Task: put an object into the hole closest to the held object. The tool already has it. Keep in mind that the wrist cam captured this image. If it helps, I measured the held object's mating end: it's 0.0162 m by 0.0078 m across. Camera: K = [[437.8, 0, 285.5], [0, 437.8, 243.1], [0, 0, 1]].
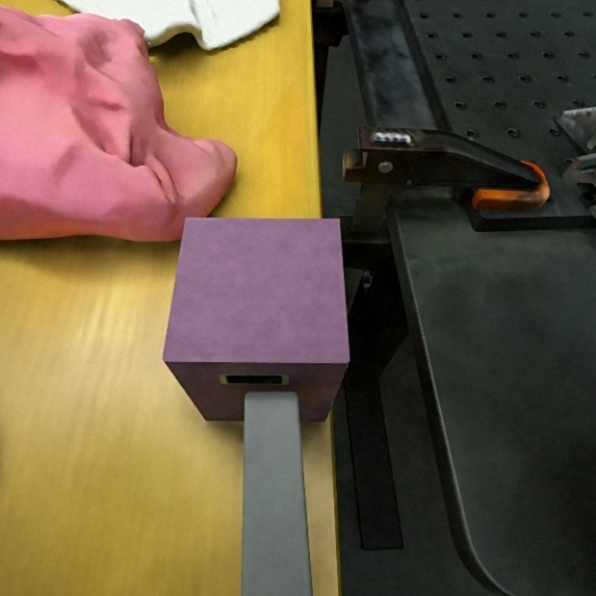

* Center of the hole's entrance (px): (254, 379)
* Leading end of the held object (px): (271, 395)
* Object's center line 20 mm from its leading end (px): (272, 461)
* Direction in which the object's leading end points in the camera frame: [-0.05, -0.65, 0.76]
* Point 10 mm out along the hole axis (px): (252, 414)
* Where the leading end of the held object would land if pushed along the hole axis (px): (271, 384)
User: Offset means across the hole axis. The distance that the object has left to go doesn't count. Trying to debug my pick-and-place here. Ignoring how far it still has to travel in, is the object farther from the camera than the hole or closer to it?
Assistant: Farther
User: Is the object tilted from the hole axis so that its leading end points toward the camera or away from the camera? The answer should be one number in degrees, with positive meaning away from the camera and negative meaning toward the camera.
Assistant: 16
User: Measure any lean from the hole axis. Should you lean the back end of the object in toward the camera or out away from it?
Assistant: away
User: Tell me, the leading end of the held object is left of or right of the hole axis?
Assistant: Right
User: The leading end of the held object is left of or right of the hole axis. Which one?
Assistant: Right
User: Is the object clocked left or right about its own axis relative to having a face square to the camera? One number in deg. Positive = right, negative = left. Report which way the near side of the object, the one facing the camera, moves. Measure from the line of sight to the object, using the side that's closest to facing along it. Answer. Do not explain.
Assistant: -3
